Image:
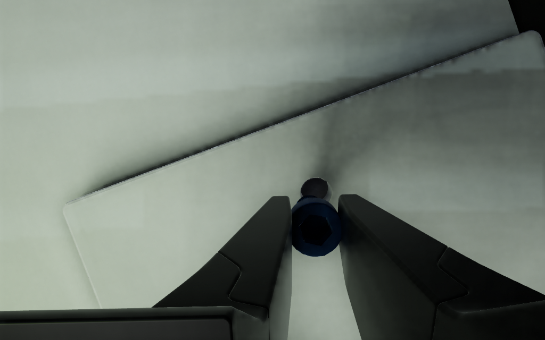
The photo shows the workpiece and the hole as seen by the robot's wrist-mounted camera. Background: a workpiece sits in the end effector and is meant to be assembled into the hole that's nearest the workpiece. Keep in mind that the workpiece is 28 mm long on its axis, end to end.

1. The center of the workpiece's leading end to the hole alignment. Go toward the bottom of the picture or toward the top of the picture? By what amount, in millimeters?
Up, 4.1 mm

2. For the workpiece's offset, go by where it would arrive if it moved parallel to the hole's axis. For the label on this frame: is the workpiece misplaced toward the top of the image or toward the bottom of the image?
Bottom

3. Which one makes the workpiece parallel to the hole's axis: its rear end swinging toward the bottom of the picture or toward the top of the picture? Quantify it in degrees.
Up, 1°
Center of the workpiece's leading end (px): (309, 208)
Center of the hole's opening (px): (316, 192)
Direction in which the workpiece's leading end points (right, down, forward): [0.03, -0.09, 1.00]

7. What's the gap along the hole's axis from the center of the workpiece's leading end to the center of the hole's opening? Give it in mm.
Can't tell exactly from nearly end-on: probably 0 to 14 mm. A look from the side would help.
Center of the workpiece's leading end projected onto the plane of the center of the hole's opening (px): (308, 206)
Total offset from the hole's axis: 4.6 mm
